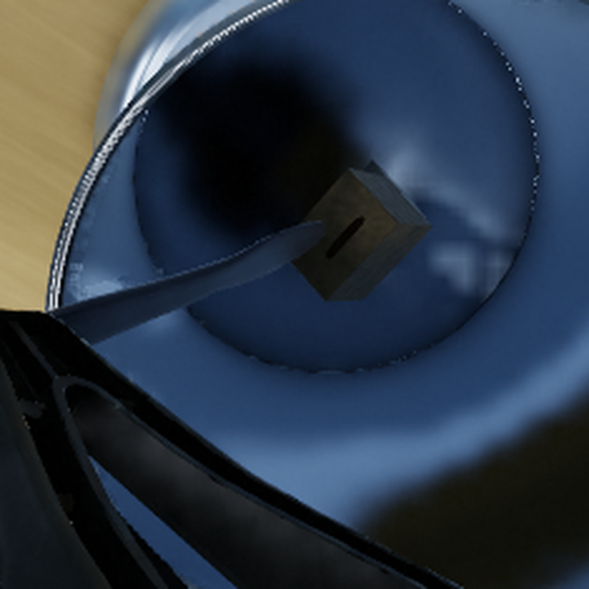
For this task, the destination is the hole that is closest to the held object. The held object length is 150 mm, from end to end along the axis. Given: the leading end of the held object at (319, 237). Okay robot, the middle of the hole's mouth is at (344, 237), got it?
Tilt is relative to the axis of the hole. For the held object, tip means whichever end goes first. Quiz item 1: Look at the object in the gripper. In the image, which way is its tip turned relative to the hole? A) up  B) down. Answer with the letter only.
A
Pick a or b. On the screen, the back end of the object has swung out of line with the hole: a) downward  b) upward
a
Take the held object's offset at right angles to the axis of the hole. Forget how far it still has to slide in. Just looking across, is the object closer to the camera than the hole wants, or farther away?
farther away
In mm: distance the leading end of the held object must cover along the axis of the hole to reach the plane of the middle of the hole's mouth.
11.6 mm
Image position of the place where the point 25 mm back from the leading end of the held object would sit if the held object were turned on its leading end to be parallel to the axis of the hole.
(269, 233)
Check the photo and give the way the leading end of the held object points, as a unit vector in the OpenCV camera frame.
[0.33, -0.21, 0.92]
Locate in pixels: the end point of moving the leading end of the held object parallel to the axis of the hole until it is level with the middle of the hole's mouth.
(338, 238)
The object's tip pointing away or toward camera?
away
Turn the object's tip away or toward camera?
toward
